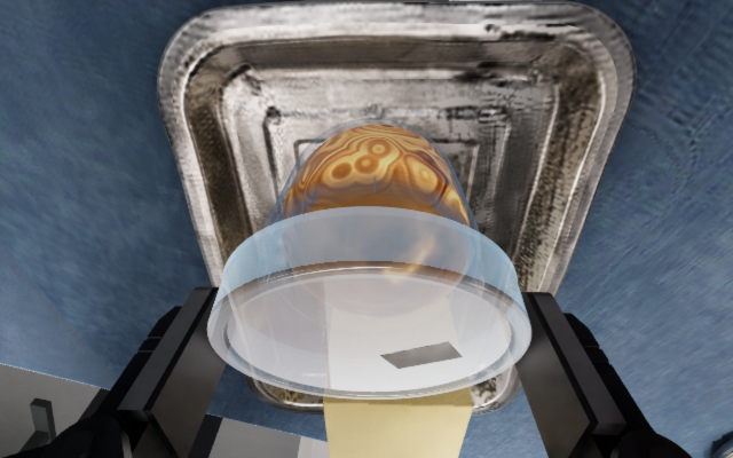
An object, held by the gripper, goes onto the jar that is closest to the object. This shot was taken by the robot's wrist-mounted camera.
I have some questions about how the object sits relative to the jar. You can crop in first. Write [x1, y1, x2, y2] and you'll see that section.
[220, 38, 640, 458]
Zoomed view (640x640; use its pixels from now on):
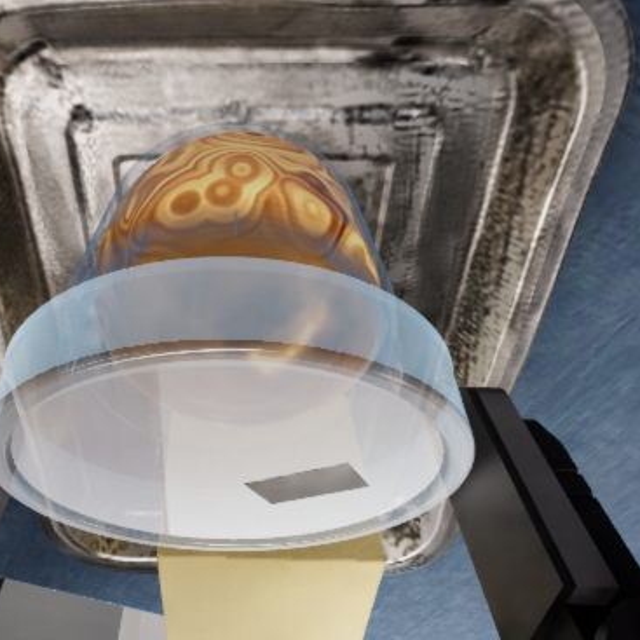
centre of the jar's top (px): (229, 381)
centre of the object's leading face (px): (227, 408)
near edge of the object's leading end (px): (231, 256)
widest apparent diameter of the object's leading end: 449 px
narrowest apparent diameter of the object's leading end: 231 px
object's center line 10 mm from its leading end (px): (226, 457)
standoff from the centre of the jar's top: 17 mm
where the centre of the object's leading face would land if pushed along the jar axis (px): (228, 350)
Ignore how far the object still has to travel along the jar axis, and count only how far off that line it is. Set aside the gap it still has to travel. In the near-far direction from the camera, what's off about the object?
It's too near the camera.
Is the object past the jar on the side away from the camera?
No
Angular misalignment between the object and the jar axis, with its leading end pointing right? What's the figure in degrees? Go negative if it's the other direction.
-0.9
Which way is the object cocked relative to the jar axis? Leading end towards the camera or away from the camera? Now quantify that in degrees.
15.0 deg towards
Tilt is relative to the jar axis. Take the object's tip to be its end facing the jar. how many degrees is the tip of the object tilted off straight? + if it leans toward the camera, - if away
+15.0°
